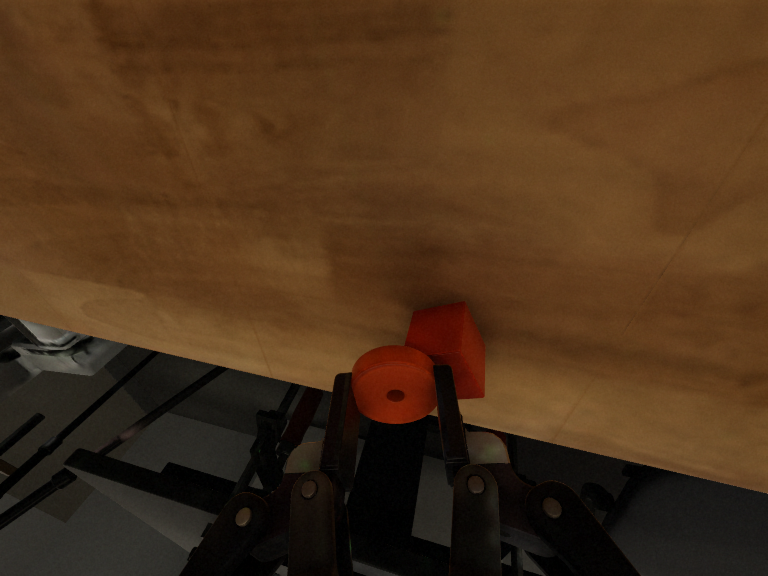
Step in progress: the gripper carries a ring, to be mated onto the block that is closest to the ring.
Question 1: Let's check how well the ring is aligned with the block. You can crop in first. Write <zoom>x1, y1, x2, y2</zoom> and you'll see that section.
<zoom>250, 200, 560, 510</zoom>
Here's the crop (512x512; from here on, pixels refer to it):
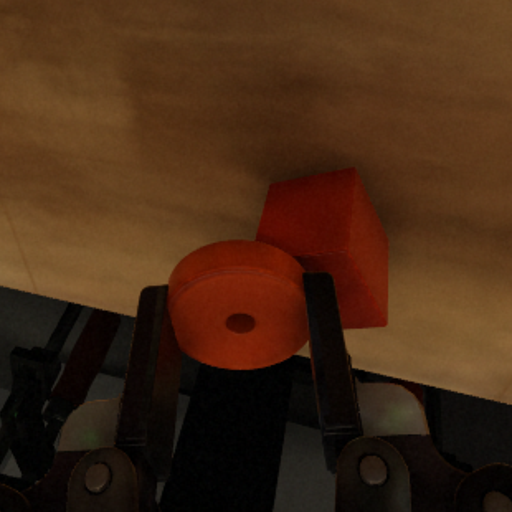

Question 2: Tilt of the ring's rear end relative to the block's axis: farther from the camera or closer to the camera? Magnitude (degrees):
closer, 8°

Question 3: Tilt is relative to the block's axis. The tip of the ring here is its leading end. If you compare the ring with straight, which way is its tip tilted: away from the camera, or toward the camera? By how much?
Away from the camera, 8 degrees

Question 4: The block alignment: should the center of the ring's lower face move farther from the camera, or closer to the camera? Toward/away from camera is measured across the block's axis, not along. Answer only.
farther

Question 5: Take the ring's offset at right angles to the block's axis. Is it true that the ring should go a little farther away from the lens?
Yes

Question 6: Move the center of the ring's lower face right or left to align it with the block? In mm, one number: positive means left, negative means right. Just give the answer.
-20.4

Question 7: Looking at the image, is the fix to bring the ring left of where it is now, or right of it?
The fix is to bring it right.

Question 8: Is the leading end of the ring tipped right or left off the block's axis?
left
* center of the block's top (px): (318, 296)
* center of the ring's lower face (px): (238, 292)
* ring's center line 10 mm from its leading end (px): (238, 323)
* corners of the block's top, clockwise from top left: (246, 262), (347, 248), (389, 329), (294, 335)
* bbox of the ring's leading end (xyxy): [167, 238, 310, 339]
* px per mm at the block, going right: 3.8
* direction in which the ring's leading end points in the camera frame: [0.03, -0.52, 0.85]
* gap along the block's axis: 8.6 mm
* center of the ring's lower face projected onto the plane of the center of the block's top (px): (246, 266)
